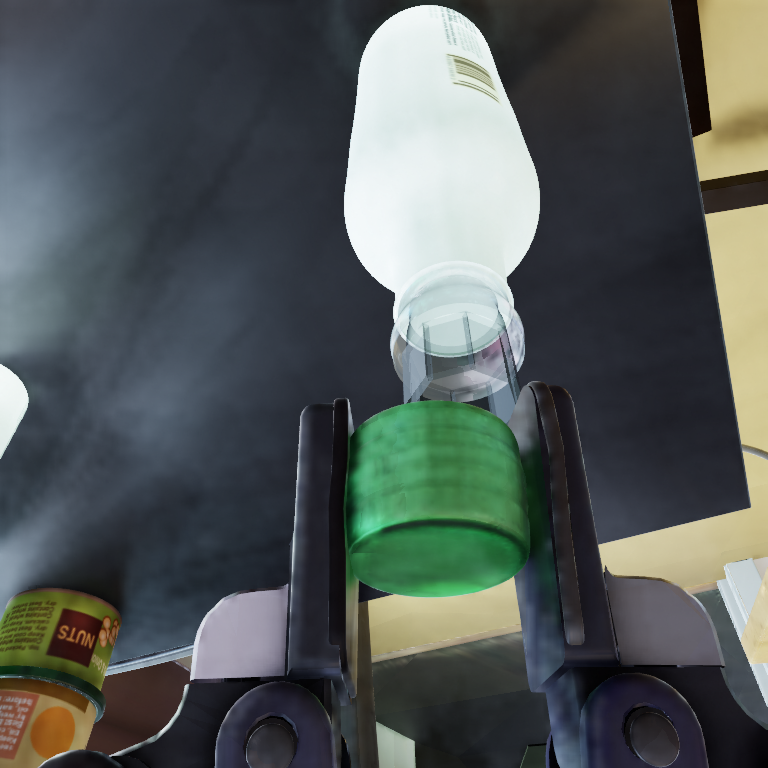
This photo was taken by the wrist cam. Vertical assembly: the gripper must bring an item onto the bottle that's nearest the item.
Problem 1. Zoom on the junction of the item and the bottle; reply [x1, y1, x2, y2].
[210, 170, 640, 600]
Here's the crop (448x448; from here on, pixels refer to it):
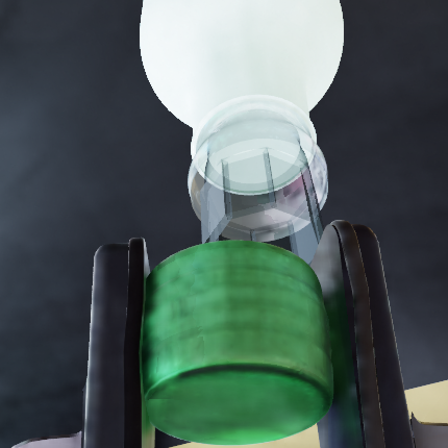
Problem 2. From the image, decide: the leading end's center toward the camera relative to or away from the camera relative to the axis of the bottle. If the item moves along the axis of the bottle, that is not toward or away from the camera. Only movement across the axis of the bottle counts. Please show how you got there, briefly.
Leading end at x=229, y=292, bottle at x=265, y=249
Gap along the axis ≈ 16.8 mm
Pushed straight on, it lands at x=223, y=211
Its miss has a component of 41.6 px toward the camera
Scale that way ≈ 4.38 px/mm
Offset = 41.6 / 4.38 = 9.5 mm
=> toward
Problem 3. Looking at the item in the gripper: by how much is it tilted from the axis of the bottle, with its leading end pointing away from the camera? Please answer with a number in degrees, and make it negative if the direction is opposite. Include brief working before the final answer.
If it were straight, the item would be seen about 49° from end-on
It's seen about 56° from end-on
Its tail end leans 56 - 49 = 7° away from the camera, so its leading end points toward the camera
=> -7
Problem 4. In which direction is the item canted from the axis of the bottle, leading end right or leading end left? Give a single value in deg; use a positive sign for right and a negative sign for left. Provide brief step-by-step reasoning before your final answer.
Leading end at x=229, y=292
10 mm back along its center line: x=233, y=355
If it were straight, that would be at x=233, y=351
The difference has a component of 1.1 px left
At about 7.64 px/mm, that's 1.1 / 7.64 = 0.1 mm
Its tail end leans asin(0.1 / 10) = 1° that way, so its leading end points right
=> 1
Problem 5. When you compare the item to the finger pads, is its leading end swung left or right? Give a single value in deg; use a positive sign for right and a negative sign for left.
1
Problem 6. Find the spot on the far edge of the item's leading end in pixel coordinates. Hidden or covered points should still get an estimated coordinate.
x=236, y=339
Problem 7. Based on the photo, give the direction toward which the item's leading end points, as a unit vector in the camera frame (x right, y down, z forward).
[0.00, -0.77, 0.64]
